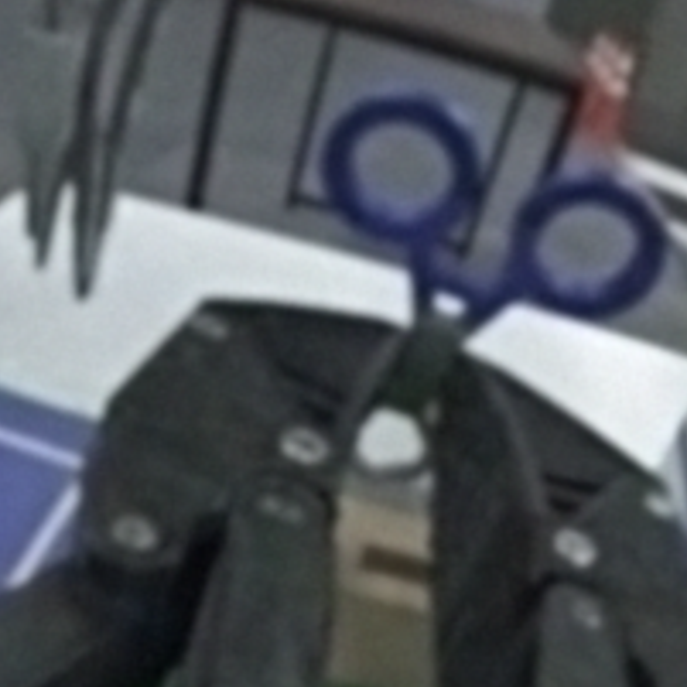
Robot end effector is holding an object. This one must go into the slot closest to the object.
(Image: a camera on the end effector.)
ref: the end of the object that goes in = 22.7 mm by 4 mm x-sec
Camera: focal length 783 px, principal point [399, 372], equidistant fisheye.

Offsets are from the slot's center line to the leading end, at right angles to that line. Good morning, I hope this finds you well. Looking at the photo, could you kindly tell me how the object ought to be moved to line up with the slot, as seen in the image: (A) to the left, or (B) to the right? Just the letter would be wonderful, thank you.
B

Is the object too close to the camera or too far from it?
Too far

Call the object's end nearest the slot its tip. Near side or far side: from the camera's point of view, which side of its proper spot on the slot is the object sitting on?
Far side

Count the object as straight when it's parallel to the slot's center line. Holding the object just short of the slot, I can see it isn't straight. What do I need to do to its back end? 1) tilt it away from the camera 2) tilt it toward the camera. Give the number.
1

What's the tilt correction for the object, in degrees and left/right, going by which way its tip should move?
5.9° right

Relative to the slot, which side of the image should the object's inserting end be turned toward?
Right
